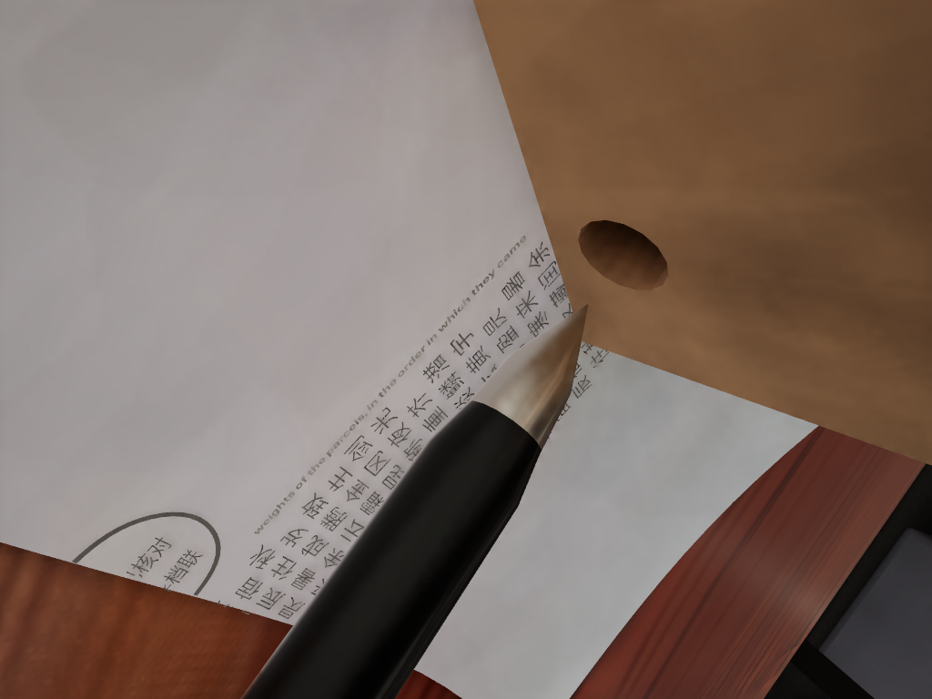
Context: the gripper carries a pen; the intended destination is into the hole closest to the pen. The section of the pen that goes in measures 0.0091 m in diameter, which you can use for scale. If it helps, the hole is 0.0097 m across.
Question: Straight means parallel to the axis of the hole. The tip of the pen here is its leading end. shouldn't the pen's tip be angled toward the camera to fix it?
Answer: no

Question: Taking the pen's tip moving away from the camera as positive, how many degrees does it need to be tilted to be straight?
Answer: 2°
